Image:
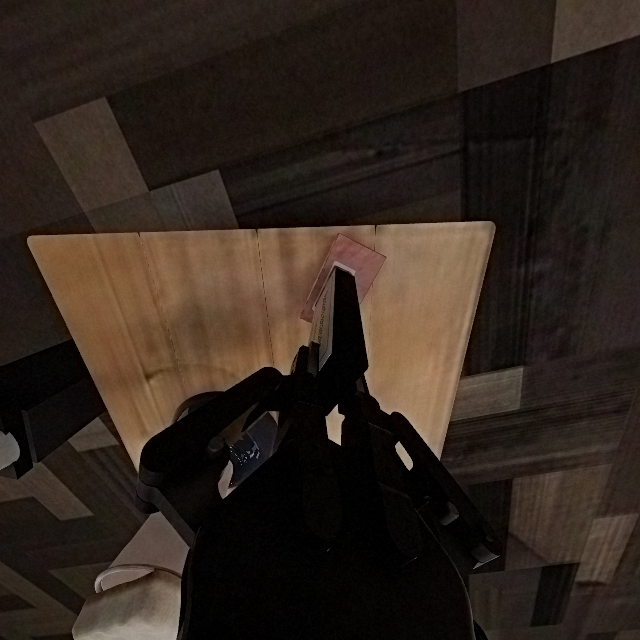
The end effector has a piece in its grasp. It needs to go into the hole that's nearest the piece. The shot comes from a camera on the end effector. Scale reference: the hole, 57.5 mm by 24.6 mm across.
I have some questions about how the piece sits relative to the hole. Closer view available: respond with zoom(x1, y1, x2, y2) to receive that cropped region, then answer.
zoom(250, 200, 430, 380)
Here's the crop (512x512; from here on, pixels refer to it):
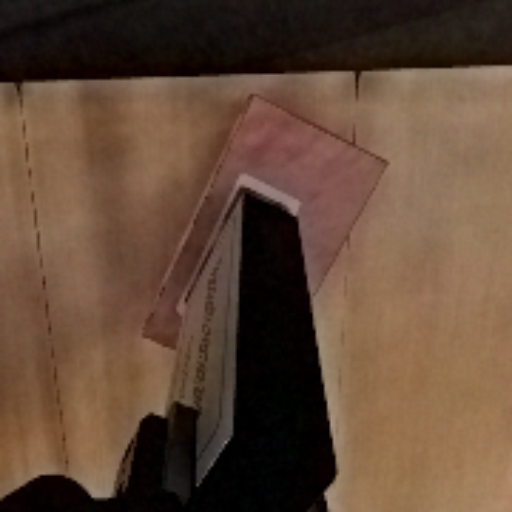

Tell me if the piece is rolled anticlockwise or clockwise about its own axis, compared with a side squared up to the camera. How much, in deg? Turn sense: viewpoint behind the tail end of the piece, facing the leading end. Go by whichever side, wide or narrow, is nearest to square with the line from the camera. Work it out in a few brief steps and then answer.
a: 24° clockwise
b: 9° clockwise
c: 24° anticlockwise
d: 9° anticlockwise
Across its leading end, its midline runs from (212, 251) to (264, 275)
Square to the camera, that would run from (209, 262) to (267, 264)
So it's rolled about 24° clockwise
Answer: a

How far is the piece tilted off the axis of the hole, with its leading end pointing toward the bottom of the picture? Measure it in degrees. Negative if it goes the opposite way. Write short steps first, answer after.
Leading end at (238, 263)
50 mm back along its center line: (235, 329)
If it were straight, that would be at (246, 297)
The difference has a component of 33.4 px toward the bottom of the picture
At about 2.9 px/mm, that's 33.4 / 2.9 = 11.5 mm
Its tail end leans asin(11.5 / 50) = 13° that way, so its leading end points toward the top of the picture
Answer: -13

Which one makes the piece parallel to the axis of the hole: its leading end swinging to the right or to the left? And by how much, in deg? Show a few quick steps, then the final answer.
Leading end at (238, 263)
50 mm back along its center line: (235, 329)
If it were straight, that would be at (246, 297)
The difference has a component of 10.4 px to the left
At about 3.04 px/mm, that's 10.4 / 3.04 = 3.4 mm
Its tail end leans asin(3.4 / 50) = 4° that way, so its leading end points to the right
Answer: 4° left

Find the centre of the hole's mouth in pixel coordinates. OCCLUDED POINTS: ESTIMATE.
(236, 258)

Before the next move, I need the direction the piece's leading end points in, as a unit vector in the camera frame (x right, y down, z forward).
[0.08, -0.55, 0.83]

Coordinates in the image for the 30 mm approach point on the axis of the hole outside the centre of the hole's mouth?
(240, 275)

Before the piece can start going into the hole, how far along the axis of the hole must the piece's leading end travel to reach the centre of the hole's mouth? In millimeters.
Hard to tell from nearly end-on: about 0 to 20 mm. A look from the side would help.

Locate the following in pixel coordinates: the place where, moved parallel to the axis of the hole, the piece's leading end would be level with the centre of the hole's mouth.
(236, 255)
